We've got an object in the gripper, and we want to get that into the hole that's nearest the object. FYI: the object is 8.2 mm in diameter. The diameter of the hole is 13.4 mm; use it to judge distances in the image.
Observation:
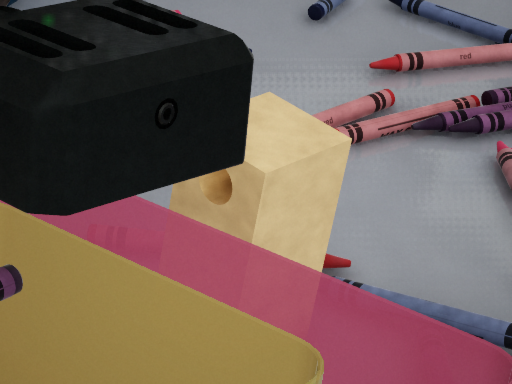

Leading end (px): (14,277)
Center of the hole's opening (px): (215,182)
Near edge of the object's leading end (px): (22,274)
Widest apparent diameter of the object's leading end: 30 px
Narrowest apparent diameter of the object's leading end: 17 px
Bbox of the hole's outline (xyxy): [198, 161, 232, 204]
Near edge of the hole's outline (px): (230,176)
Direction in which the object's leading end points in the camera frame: [0.68, -0.31, 0.66]
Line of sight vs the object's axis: 57°
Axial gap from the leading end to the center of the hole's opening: 77.9 mm
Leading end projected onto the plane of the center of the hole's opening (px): (215,196)

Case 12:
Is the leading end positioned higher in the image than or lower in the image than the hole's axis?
Lower

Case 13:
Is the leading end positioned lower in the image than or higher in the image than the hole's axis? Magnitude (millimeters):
3.7 mm lower

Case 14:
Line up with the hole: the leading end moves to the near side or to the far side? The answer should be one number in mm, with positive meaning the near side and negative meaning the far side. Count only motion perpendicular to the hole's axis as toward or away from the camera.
2.1
